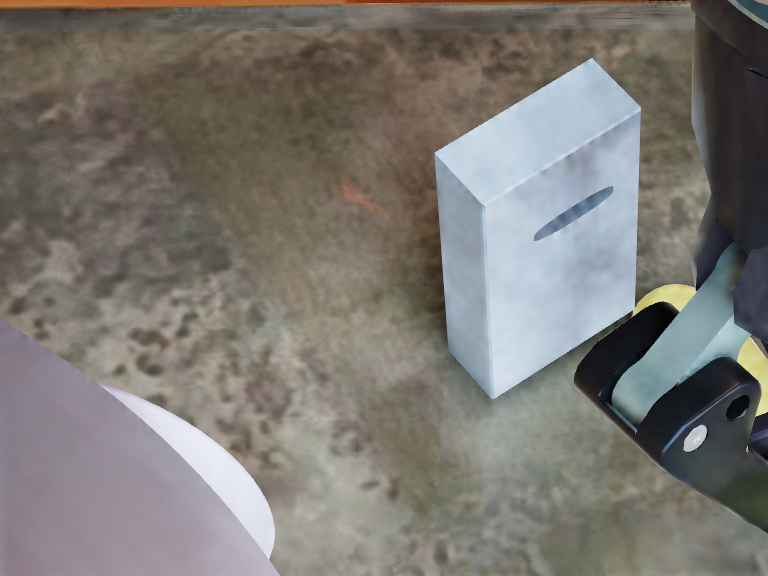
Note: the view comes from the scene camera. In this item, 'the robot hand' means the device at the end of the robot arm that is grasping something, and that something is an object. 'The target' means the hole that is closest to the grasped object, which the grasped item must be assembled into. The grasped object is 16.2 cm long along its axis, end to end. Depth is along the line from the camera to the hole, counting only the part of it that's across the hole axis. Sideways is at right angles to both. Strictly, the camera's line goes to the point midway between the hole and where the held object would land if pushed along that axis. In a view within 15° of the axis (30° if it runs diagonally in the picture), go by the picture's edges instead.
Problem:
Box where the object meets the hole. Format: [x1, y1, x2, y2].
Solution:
[388, 130, 768, 510]
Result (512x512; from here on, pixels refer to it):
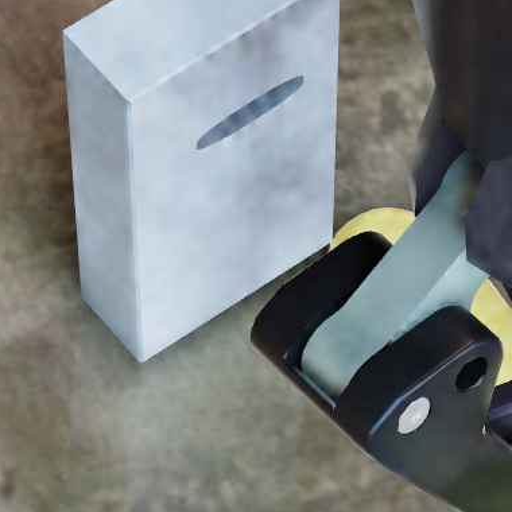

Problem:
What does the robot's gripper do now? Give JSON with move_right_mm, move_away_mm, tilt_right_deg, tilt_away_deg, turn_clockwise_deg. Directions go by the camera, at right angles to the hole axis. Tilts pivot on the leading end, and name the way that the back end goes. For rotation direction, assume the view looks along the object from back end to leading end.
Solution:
{"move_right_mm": 0.1, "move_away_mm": -4.6, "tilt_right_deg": 0, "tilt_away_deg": 3, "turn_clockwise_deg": 0}

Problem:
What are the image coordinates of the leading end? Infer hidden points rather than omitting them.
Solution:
(352, 220)

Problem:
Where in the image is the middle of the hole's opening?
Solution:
(250, 112)

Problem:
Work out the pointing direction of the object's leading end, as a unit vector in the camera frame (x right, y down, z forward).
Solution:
[-0.55, -0.64, 0.53]

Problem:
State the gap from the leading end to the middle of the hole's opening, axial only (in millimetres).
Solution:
26.0

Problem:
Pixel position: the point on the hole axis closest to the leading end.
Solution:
(344, 211)

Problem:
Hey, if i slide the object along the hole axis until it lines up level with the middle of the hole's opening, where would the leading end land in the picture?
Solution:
(258, 122)
